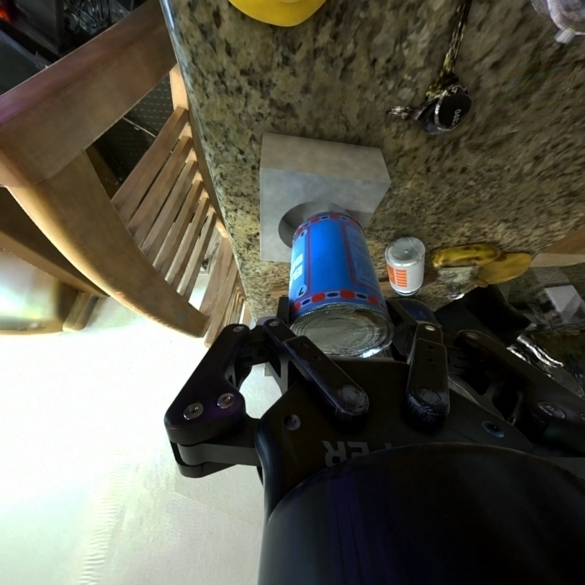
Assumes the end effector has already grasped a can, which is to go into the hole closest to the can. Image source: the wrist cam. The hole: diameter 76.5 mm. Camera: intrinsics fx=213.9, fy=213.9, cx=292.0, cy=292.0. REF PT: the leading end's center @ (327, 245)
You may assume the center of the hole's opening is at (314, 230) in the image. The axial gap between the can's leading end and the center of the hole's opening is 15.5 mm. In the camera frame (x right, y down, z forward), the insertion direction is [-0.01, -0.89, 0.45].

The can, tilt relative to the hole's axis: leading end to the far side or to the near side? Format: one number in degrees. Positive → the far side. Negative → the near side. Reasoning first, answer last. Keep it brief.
Leading end at (327, 245)
50 mm back along its center line: (331, 278)
If it were straight, that would be at (332, 287)
The difference has a component of 7.1 px to the near side
At about 0.53 px/mm, that's 7.1 / 0.53 = 13.4 mm
Its rear end leans asin(13.4 / 50) = 16° that way, so its leading end points to the far side
Answer: 16

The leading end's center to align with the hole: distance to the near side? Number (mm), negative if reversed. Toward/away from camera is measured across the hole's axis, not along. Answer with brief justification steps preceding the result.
Leading end at (327, 245), hole at (314, 230)
Gap along the axis ≈ 15.5 mm
Pushed straight in, it lands at (326, 233)
Its miss has a component of 4.5 px to the far side
Scale that way ≈ 0.65 px/mm
Offset = 4.5 / 0.65 = 6.9 mm
Answer: 6.9

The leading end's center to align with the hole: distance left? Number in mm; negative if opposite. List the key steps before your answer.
Leading end at (327, 245), hole at (314, 230)
Gap along the axis ≈ 15.5 mm
Pushed straight in, it lands at (326, 233)
Its miss has a component of 12.0 px right
Scale that way ≈ 0.95 px/mm
Offset = 12.0 / 0.95 = 12.6 mm
Answer: 12.6

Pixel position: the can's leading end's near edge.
(325, 211)

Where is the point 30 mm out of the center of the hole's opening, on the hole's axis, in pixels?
(315, 253)

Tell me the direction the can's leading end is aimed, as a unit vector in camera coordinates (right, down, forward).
[0.05, -0.74, 0.67]

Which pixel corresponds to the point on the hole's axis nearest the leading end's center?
(315, 242)
